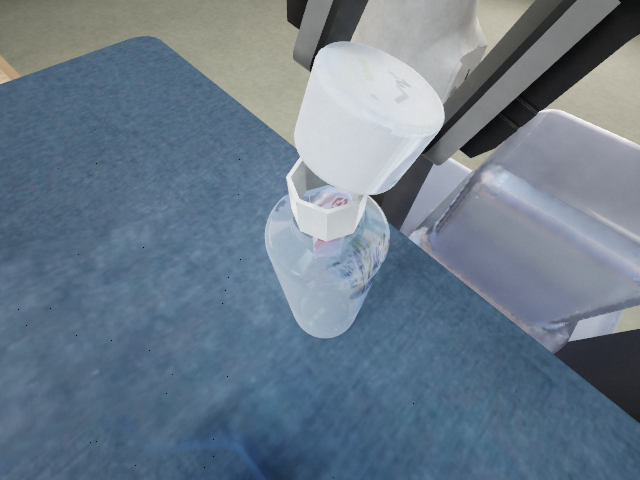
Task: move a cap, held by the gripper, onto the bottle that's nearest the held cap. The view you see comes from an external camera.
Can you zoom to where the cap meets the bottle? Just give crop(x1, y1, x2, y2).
crop(260, 80, 480, 300)
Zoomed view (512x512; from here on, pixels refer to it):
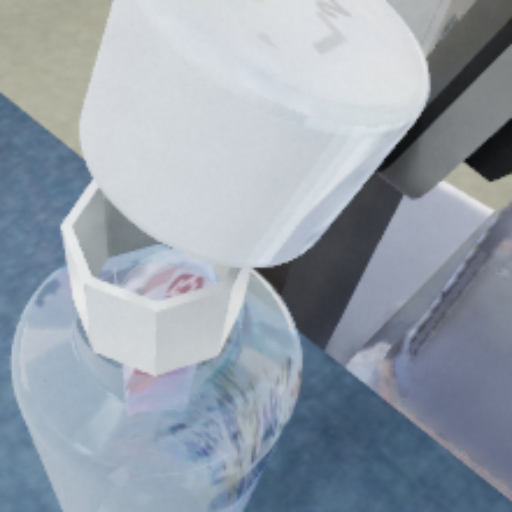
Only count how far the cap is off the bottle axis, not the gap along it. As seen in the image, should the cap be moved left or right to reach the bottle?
Left
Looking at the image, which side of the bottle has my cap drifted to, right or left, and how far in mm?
Right, 5.4 mm
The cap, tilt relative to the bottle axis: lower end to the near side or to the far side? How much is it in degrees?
Near side, 4°
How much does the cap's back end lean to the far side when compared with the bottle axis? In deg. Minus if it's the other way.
+4
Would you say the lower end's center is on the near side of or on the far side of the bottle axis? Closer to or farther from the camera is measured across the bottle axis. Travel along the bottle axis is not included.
Far side
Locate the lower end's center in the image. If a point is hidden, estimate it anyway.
(204, 169)
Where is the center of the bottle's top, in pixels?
(158, 227)
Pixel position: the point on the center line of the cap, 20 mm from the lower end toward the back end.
(285, 16)
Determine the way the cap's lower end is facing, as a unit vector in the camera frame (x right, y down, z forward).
[-0.32, 0.49, 0.81]
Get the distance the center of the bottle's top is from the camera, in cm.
8.8 cm
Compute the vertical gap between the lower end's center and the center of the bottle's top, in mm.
9.8 mm
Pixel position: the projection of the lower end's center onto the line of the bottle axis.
(160, 173)
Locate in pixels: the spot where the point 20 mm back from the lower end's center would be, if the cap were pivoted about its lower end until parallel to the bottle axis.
(224, 11)
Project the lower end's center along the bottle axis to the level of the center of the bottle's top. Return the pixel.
(198, 224)
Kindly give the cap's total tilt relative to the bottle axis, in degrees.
18°
